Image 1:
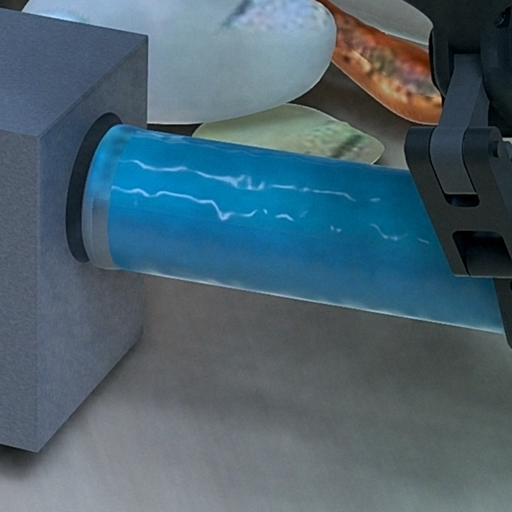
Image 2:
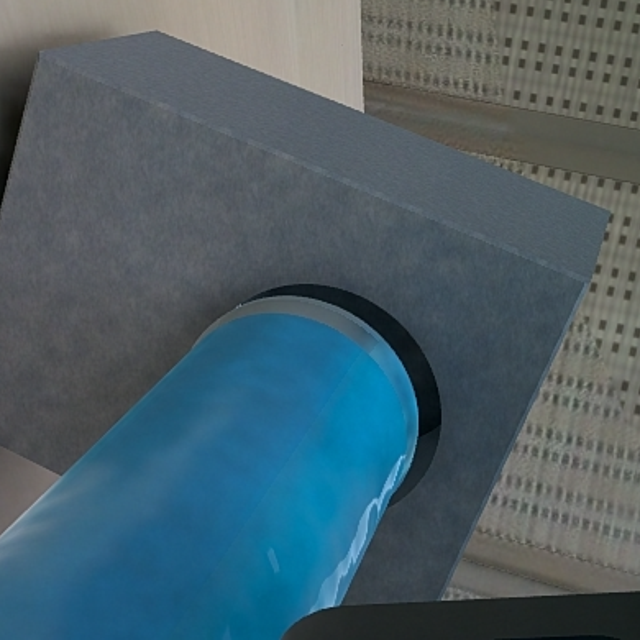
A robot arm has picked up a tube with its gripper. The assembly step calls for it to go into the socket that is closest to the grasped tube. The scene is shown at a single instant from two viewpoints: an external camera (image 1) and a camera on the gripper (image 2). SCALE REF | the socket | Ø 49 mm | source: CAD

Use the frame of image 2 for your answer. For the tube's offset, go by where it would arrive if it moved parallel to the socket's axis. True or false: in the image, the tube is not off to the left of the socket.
False
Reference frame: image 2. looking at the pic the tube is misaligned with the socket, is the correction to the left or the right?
to the right
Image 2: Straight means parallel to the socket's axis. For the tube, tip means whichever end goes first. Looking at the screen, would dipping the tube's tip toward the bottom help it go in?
Yes
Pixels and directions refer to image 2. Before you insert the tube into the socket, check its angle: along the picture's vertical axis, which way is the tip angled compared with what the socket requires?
Up
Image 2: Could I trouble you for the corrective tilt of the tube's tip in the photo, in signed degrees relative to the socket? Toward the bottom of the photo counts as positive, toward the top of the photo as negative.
+3°
